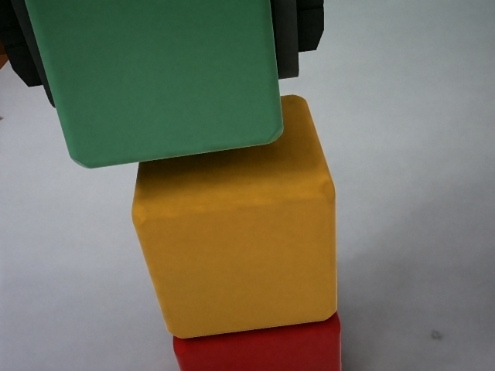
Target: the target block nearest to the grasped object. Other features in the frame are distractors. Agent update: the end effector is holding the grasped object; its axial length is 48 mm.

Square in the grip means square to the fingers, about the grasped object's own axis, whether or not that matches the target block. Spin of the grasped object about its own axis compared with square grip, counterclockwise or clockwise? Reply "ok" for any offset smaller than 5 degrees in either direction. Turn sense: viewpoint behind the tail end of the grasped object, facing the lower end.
ok
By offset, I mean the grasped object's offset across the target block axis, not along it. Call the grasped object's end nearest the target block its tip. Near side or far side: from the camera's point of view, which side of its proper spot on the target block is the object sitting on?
Far side
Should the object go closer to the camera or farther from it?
Closer
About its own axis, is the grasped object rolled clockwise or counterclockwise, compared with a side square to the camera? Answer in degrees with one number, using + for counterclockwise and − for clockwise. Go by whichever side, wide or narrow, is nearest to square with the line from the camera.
-6.1
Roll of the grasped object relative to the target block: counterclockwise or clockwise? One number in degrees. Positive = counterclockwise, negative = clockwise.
0.7
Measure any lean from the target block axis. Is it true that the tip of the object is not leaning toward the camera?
No
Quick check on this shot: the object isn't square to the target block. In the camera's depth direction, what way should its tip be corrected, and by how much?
Away from the camera, 12.3°
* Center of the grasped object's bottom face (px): [184, 125]
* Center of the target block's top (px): [227, 143]
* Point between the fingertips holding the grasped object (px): [174, 62]
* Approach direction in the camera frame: [0.11, 0.79, 0.61]
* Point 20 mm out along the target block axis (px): [216, 73]
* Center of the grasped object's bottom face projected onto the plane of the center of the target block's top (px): [187, 141]
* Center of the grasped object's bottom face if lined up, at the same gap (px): [225, 127]
